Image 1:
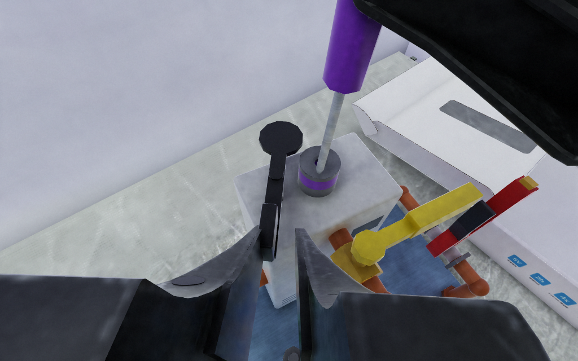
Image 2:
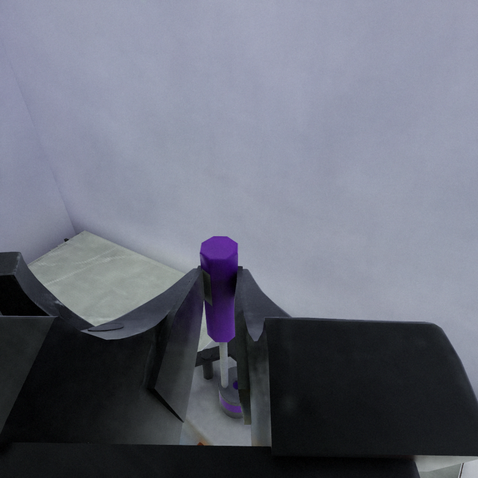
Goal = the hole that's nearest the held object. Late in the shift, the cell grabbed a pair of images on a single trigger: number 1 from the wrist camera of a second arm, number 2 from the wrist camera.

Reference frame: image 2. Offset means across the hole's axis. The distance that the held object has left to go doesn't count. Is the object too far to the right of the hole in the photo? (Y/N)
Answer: N
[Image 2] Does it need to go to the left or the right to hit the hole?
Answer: right
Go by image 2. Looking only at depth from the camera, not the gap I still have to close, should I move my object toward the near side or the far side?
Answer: Toward the far side.
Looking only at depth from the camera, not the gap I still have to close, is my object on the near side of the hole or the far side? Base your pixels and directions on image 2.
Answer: It's on the near side.
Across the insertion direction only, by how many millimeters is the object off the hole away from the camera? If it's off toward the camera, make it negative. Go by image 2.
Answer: -2 mm
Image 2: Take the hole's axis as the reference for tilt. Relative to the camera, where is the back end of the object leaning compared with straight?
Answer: Toward the camera
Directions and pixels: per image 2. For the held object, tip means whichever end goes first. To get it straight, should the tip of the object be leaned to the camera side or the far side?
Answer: Lean it 3° to the camera side.
